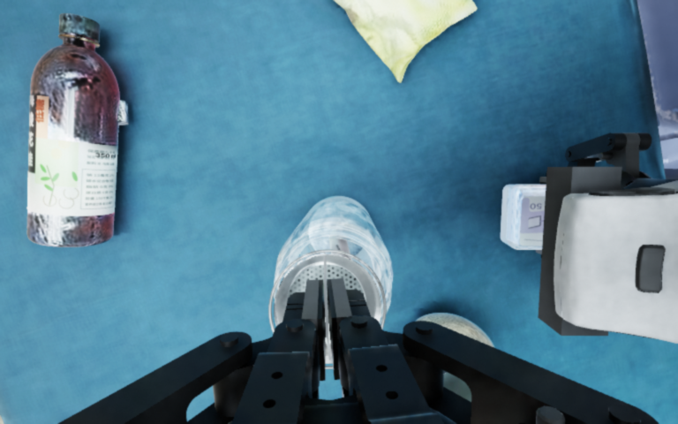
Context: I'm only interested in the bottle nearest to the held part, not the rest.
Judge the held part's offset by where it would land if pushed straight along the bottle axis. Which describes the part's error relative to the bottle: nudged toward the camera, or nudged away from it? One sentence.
It's nudged away from the camera.
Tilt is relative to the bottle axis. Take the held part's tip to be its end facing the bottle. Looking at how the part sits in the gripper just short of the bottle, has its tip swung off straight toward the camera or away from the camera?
Its tip has swung 11° away from the camera.
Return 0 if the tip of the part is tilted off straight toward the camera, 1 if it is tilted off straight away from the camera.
1
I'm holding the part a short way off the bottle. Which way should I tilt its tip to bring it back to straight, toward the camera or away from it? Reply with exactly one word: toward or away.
toward
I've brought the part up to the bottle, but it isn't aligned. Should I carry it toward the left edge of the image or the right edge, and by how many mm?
The right edge, 2 mm
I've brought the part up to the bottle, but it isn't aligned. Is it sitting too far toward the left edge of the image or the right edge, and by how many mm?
The left edge, 2 mm
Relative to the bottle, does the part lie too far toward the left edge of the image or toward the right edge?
It lies too far toward the left edge.
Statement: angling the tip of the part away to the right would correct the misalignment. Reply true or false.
true
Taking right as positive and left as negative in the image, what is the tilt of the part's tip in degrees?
-5°
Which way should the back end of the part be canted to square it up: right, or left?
It should be canted left.
